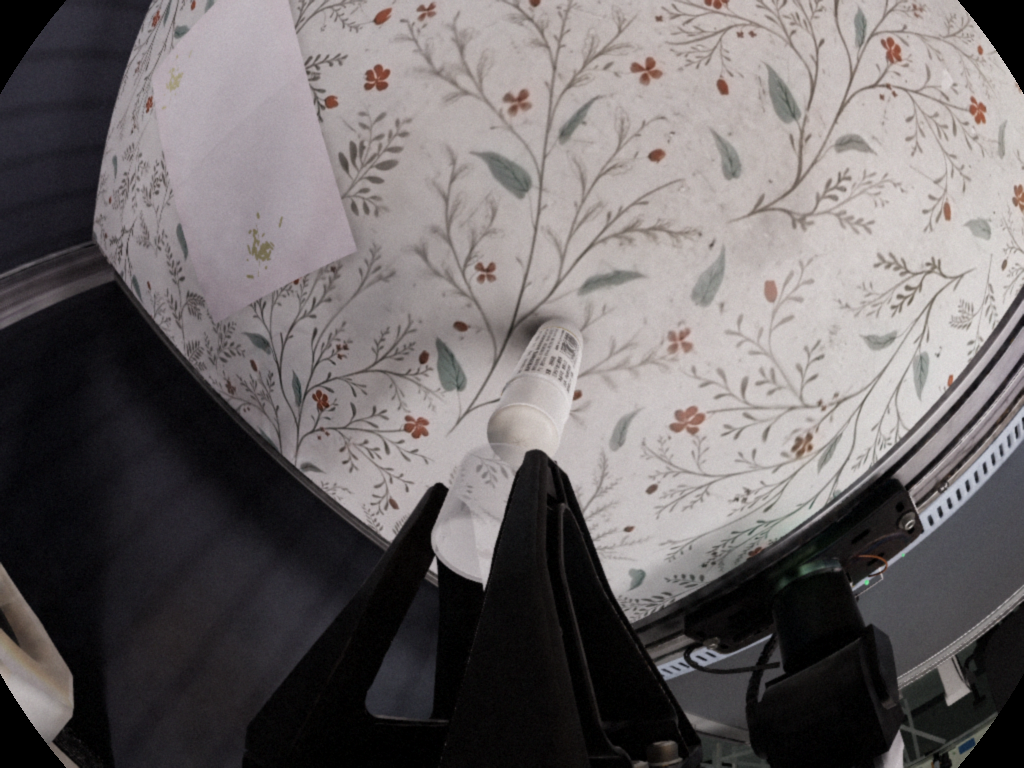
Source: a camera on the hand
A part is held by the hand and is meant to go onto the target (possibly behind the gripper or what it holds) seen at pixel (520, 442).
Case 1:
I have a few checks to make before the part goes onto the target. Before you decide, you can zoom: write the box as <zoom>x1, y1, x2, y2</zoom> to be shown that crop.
<zoom>390, 370, 640, 620</zoom>
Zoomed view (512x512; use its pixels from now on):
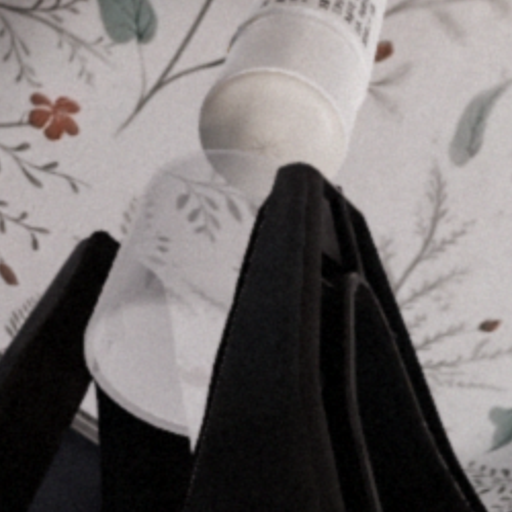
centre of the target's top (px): [266, 148]
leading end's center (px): [236, 228]
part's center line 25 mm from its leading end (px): [191, 377]
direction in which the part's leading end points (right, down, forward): [0.18, -0.48, 0.86]
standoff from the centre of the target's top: 19.1 mm
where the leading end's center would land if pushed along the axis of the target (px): [267, 148]
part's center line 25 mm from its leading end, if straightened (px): [179, 368]

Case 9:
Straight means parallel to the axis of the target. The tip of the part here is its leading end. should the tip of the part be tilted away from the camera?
yes

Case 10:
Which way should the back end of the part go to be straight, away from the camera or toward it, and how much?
Toward the camera, 2 degrees.

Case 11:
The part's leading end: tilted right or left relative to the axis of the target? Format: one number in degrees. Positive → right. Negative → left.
-4

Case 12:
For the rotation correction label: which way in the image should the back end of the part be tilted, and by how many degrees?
Left, 4°
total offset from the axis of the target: 0.3 mm
